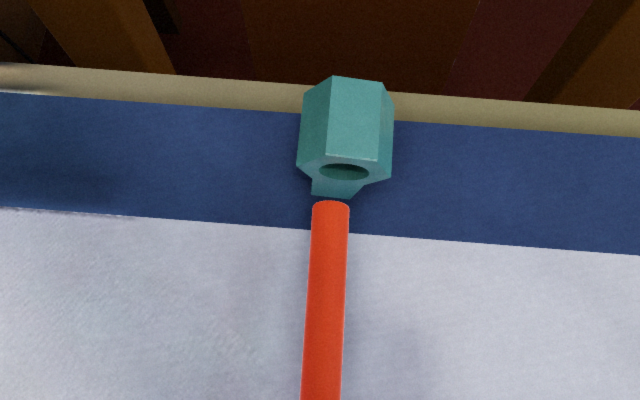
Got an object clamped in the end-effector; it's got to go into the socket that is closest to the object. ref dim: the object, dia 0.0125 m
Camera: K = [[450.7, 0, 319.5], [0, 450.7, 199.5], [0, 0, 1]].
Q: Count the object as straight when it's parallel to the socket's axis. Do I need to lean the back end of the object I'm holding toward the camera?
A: No.
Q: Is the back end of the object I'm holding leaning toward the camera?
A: Yes.
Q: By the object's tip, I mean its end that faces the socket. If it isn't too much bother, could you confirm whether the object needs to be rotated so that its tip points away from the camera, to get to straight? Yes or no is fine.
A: No
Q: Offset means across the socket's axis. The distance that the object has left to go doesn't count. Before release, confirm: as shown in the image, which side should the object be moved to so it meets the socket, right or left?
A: Right
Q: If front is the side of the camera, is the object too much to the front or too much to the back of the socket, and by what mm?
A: Too much to the back, 5 mm.
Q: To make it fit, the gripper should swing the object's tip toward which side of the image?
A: Right
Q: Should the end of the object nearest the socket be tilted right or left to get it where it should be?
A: right
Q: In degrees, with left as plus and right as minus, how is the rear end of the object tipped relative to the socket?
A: -1.5°
